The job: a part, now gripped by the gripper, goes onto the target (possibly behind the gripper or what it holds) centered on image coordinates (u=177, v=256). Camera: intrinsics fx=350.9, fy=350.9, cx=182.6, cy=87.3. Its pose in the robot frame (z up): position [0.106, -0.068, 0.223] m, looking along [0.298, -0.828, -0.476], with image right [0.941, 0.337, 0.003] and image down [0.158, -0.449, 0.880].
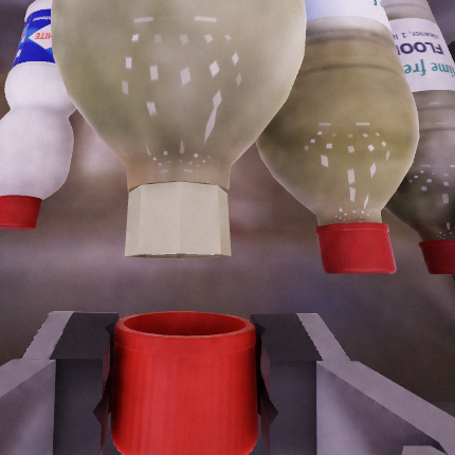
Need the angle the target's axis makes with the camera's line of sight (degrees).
87°
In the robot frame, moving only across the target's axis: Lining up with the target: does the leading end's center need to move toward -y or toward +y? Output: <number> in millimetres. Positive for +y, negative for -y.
-1
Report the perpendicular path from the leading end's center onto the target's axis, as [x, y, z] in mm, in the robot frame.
[-1.4, -1.1, 0.0]
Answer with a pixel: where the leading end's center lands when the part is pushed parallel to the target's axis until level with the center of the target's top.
(184, 256)
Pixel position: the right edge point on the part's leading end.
(254, 322)
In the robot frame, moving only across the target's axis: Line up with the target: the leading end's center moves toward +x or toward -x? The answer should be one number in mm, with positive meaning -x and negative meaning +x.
1
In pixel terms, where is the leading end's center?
(184, 322)
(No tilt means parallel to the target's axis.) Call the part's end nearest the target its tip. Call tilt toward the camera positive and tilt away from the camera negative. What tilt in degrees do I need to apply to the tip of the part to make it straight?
-4°
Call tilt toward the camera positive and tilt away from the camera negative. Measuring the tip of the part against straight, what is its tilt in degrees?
+4°
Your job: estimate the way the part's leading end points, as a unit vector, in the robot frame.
[-0.01, 0.06, -1.00]
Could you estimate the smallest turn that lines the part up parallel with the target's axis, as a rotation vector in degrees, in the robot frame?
[-4, -1, 0]
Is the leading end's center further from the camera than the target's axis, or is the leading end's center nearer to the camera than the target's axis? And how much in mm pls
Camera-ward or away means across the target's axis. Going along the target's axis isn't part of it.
Can't tell exactly from this view: somewhere between 7 mm nearer and 13 mm further. I'd look again from closer, or from another side.
